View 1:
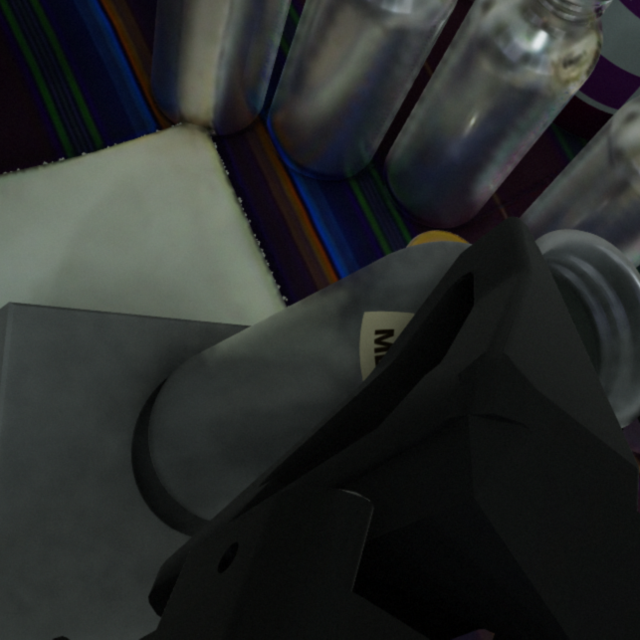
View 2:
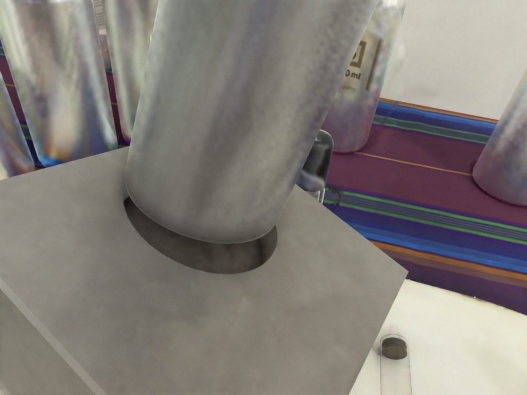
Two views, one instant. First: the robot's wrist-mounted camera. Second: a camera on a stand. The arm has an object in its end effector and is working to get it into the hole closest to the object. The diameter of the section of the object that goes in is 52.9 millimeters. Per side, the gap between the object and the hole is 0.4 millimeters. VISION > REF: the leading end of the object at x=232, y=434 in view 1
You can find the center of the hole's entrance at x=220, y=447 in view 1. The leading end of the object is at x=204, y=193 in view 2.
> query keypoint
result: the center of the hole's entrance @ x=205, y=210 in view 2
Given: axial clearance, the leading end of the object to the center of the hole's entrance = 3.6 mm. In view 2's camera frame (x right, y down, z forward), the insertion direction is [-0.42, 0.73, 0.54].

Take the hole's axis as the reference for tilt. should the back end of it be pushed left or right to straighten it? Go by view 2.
right

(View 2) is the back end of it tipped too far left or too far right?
left

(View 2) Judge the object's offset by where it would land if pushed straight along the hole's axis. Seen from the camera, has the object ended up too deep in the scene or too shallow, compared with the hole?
Too deep

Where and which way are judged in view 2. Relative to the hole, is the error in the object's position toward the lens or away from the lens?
Away from the lens

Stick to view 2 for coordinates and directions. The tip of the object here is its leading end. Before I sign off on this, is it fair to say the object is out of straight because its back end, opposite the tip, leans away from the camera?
Yes

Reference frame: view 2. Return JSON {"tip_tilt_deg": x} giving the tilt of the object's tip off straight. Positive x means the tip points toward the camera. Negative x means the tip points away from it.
{"tip_tilt_deg": 3}

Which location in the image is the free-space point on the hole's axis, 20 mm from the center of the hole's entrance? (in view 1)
x=246, y=448

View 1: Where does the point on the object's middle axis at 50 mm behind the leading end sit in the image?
x=308, y=411

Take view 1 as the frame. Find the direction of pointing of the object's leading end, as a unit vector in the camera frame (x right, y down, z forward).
[-0.55, 0.26, 0.80]

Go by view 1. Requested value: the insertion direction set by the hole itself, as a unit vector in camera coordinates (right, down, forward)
[-0.55, 0.15, 0.82]

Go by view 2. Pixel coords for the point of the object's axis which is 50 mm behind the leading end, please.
x=251, y=48

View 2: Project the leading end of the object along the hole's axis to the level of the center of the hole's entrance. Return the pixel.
x=201, y=201

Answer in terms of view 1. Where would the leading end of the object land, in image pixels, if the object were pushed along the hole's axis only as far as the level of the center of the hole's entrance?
x=227, y=434

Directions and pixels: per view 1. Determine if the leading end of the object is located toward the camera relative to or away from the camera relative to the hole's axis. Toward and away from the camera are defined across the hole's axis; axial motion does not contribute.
Away

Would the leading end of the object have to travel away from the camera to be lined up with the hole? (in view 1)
No
